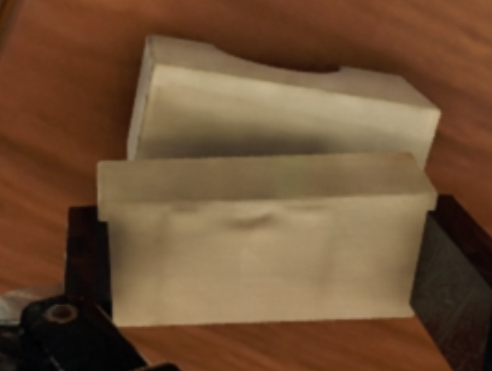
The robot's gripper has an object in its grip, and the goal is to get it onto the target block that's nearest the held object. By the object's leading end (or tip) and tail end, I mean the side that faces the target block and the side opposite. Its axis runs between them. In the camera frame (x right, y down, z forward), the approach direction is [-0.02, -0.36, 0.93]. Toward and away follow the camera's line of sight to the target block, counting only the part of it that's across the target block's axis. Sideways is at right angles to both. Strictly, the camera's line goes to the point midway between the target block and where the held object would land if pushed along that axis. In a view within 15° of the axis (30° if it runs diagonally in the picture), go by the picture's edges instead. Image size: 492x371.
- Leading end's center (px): (251, 217)
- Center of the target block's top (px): (284, 151)
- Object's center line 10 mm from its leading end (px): (259, 247)
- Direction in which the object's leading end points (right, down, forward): [-0.03, -0.52, 0.86]
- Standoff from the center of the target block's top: 14.5 mm
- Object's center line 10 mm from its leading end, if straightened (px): (259, 238)
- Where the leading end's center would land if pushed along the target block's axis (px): (240, 189)
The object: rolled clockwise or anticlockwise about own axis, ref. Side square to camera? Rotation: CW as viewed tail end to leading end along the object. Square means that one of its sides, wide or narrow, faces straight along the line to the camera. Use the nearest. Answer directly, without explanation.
Clockwise
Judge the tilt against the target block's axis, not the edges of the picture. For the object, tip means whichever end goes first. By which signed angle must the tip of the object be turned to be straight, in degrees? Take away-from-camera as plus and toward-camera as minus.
+9.6°
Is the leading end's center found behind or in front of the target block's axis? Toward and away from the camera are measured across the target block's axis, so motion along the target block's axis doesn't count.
Behind
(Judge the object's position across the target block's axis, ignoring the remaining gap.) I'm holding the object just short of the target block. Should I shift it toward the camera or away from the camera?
I should shift it toward the camera.
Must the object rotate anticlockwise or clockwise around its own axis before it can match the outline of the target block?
Clockwise
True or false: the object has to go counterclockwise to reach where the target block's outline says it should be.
False.
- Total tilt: 10.3 deg
